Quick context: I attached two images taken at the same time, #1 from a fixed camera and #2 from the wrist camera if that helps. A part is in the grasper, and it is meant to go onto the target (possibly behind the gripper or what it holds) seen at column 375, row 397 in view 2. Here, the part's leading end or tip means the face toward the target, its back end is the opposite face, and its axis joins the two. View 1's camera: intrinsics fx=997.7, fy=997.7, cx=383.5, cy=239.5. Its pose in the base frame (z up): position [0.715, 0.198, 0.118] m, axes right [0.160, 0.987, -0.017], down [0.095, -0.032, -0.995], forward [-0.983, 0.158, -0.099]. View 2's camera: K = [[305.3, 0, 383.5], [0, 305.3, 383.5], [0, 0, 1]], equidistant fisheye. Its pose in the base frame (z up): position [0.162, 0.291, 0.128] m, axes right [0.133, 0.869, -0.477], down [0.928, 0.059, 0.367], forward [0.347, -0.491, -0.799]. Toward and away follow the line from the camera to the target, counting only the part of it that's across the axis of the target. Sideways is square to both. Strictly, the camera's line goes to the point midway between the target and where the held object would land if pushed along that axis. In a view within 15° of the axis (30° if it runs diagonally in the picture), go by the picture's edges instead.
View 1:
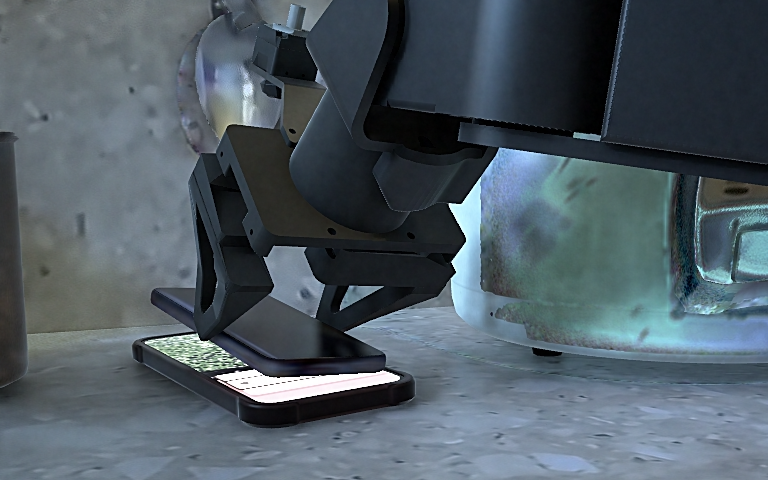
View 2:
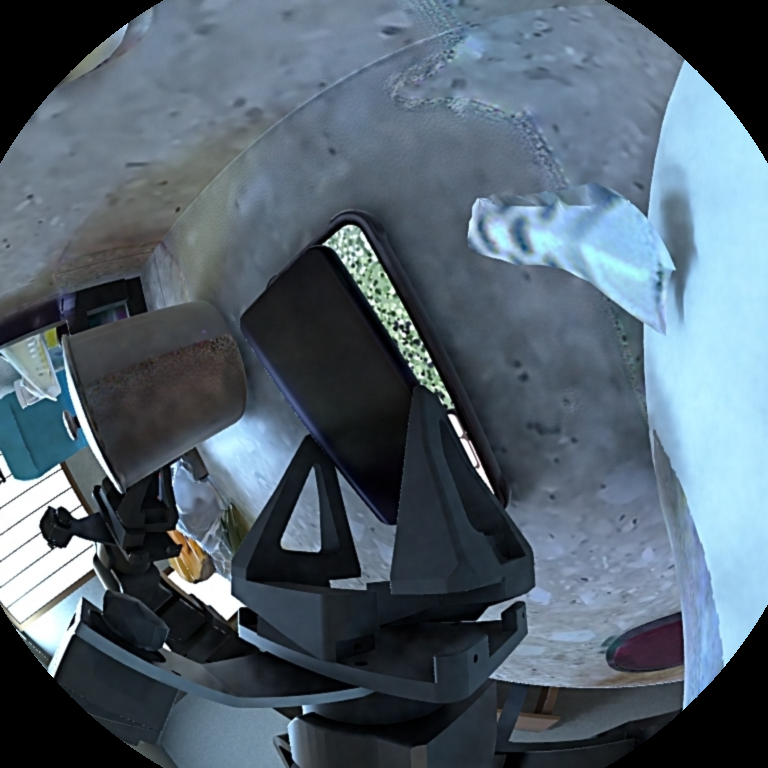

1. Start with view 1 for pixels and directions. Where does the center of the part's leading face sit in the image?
(258, 335)
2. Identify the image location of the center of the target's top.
(260, 357)
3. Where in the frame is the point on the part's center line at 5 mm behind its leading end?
(259, 325)
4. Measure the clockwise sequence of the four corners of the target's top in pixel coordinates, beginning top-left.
(124, 340), (261, 323), (426, 377), (259, 406)
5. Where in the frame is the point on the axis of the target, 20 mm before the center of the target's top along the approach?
(259, 318)
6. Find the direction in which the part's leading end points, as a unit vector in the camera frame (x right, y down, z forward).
[-0.13, 0.98, 0.13]
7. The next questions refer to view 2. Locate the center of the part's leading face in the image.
(363, 407)
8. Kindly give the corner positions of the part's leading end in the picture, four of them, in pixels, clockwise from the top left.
(245, 317), (328, 238), (488, 496), (388, 517)
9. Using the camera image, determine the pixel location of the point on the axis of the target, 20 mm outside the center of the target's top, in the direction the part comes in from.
(353, 414)
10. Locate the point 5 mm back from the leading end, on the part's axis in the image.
(359, 412)
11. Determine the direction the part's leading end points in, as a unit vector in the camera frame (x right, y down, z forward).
[0.34, -0.42, 0.84]
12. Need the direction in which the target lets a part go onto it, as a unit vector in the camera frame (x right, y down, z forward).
[0.48, -0.37, 0.80]
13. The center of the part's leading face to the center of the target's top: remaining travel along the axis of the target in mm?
11 mm
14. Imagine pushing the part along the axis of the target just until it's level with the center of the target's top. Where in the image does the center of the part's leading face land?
(375, 397)
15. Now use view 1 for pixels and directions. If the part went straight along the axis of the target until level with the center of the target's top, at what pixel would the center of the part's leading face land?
(259, 357)
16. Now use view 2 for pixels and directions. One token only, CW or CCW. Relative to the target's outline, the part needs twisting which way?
CW
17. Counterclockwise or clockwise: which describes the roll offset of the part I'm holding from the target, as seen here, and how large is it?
Counterclockwise, 2°.
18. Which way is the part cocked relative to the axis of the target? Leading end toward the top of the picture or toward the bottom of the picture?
Up
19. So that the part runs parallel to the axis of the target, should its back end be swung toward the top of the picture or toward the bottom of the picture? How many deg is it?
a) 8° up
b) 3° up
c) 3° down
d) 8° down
a
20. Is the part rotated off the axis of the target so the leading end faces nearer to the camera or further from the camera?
Further
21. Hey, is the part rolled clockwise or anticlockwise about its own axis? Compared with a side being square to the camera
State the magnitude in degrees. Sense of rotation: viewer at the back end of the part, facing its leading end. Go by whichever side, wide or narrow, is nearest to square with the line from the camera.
Clockwise, 21°
